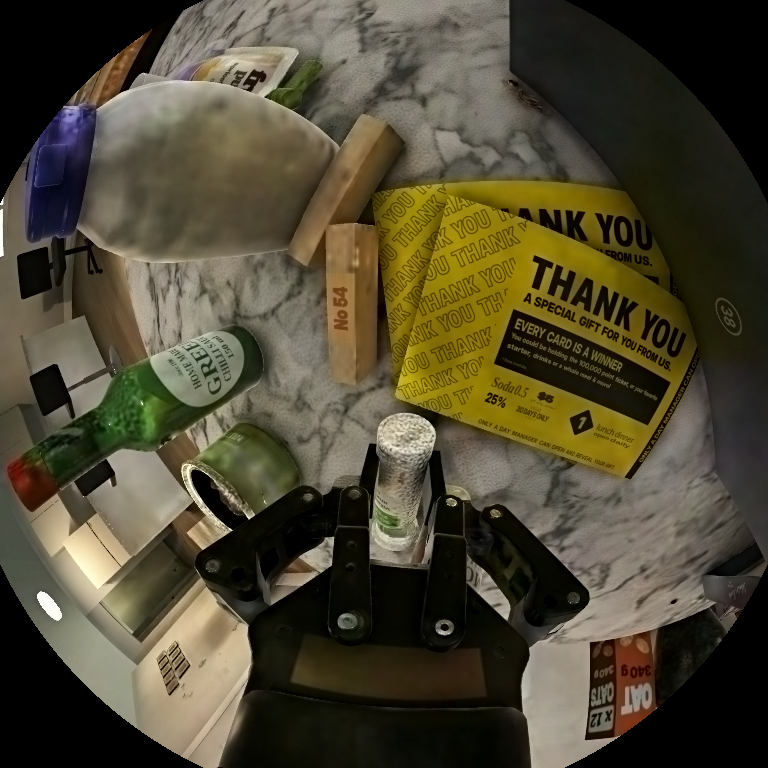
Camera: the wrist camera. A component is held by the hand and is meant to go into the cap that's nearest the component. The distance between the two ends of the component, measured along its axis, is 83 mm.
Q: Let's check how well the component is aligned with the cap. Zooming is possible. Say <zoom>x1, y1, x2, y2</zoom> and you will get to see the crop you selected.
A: <zoom>310, 430, 460, 580</zoom>
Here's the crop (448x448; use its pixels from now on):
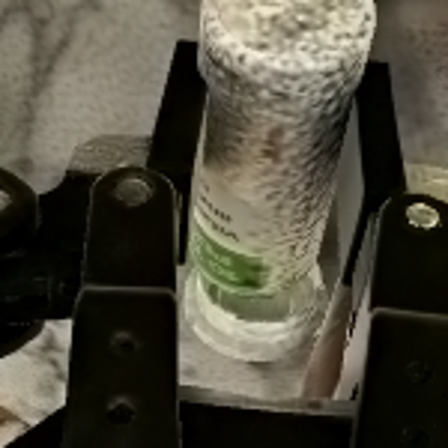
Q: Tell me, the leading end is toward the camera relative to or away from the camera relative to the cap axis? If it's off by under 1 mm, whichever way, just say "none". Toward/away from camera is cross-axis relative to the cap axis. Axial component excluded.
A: away
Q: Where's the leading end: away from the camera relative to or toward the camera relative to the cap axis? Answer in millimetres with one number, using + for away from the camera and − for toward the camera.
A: 2.6
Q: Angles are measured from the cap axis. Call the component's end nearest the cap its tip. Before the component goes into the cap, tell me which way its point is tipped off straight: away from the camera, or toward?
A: Away
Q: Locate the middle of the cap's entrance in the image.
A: (260, 274)
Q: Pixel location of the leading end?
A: (251, 256)
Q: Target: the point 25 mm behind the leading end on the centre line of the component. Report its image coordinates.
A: (260, 199)
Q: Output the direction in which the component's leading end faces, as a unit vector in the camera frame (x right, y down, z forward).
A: [-0.05, 0.82, 0.58]
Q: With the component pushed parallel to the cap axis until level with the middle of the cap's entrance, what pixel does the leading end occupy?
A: (250, 264)
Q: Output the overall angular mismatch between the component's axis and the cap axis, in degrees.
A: 11
